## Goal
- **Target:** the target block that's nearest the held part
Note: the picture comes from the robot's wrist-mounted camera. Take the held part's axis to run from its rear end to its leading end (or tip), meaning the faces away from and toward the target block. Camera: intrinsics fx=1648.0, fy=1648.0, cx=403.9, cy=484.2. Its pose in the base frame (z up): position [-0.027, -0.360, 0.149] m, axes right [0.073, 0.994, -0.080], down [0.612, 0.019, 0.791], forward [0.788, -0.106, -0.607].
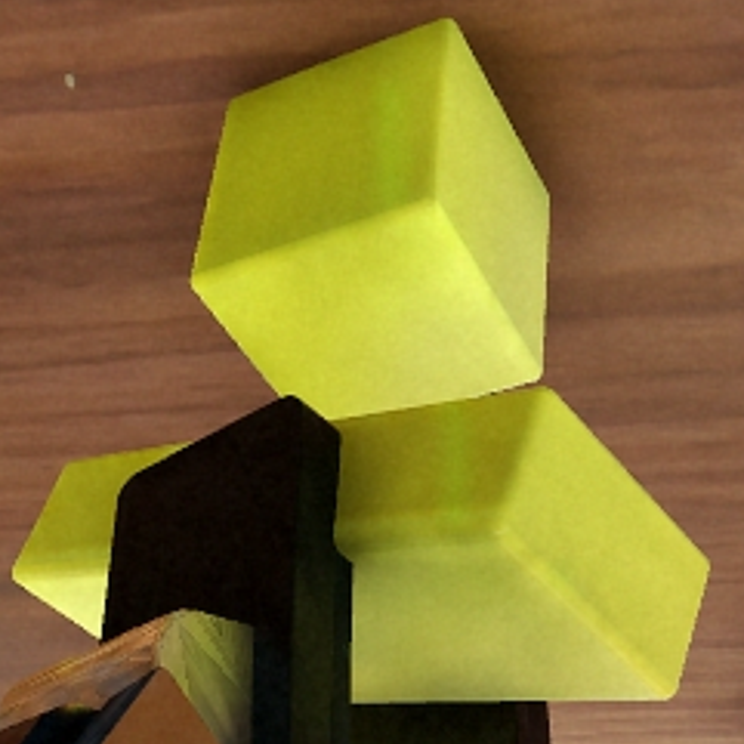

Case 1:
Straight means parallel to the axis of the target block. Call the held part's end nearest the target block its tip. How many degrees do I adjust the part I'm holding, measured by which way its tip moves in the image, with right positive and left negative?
-11°
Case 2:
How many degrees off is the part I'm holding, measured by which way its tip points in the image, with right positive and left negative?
11°
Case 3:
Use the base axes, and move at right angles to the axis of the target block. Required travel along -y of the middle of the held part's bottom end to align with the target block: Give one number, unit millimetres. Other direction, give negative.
2.5
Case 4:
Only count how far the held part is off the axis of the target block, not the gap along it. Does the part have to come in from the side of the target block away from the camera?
No
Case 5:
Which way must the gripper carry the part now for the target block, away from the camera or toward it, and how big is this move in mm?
Away from the camera, 2.5 mm.
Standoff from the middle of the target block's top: 24.0 mm
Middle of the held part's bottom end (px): [369, 505]
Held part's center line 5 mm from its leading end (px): [354, 549]
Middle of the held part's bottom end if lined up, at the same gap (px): [346, 517]
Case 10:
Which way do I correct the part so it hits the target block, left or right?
left
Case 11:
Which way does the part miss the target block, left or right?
right
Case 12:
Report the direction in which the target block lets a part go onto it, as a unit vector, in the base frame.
[0.00, 0.00, -1.00]
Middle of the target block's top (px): [369, 335]
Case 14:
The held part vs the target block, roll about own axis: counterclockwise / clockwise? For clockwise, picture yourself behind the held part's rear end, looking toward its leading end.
Counterclockwise
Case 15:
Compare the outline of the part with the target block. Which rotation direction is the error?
Counterclockwise
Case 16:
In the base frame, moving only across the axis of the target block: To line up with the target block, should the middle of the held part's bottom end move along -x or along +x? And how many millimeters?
2.1 mm +x
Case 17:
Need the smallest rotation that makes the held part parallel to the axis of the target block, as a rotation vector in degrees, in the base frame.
[-12, -8, 0]
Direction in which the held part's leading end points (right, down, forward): [0.28, -0.84, 0.46]
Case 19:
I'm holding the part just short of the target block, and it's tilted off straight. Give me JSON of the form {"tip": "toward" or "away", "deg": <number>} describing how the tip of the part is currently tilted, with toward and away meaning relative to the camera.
{"tip": "toward", "deg": 10}
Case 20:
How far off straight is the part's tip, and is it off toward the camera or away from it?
10°, toward the camera
